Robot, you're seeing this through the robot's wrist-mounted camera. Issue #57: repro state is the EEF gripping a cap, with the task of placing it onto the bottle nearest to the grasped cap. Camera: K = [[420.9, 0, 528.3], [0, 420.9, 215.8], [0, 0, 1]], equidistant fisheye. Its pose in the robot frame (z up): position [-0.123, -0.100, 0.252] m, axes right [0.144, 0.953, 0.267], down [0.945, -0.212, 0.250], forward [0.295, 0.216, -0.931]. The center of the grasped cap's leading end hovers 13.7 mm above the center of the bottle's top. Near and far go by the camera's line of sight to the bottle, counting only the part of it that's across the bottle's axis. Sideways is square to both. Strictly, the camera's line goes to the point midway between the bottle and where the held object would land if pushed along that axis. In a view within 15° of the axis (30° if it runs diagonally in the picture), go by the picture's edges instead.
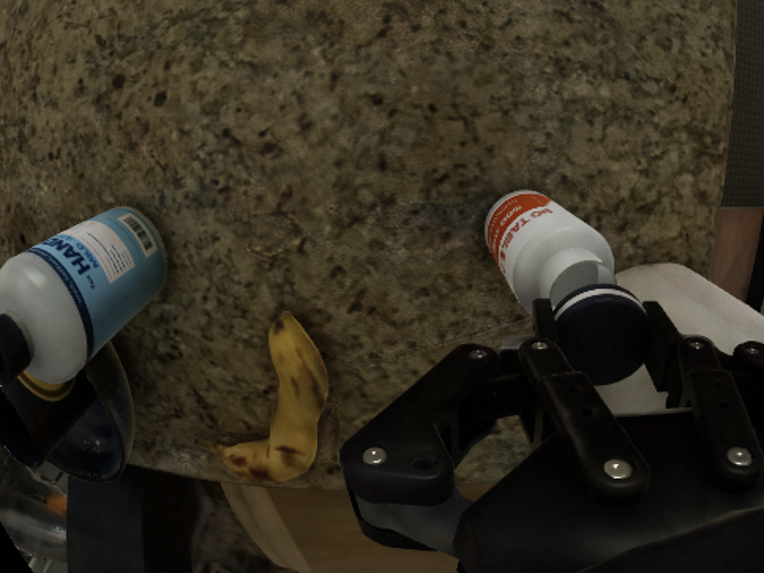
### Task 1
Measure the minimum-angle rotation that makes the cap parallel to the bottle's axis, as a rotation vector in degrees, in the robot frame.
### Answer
[-15, 2, 0]

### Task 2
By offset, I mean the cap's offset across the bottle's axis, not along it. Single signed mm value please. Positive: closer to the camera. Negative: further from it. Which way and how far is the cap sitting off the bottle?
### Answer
-7

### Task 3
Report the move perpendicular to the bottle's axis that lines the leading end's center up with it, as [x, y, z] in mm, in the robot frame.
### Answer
[-8.3, 0.6, 0.0]

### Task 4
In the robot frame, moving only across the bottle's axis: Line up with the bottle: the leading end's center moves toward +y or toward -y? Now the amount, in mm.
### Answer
+y, 1 mm

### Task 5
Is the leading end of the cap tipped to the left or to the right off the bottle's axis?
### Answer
right

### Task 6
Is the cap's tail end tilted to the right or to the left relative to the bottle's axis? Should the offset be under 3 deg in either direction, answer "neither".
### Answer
left

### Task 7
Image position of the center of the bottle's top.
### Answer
(584, 295)

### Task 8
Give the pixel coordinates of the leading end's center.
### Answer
(597, 327)

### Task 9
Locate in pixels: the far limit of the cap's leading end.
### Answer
(622, 357)

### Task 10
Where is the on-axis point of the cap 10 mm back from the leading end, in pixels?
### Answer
(601, 340)

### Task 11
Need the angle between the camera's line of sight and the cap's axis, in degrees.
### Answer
32 deg

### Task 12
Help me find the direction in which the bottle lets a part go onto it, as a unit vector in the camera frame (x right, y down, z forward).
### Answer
[-0.27, -0.25, 0.93]

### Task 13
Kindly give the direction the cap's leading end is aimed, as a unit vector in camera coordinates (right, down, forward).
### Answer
[-0.01, -0.27, 0.96]

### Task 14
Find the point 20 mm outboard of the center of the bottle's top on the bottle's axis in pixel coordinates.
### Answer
(604, 316)

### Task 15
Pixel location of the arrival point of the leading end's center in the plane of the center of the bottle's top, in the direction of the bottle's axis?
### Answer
(584, 312)
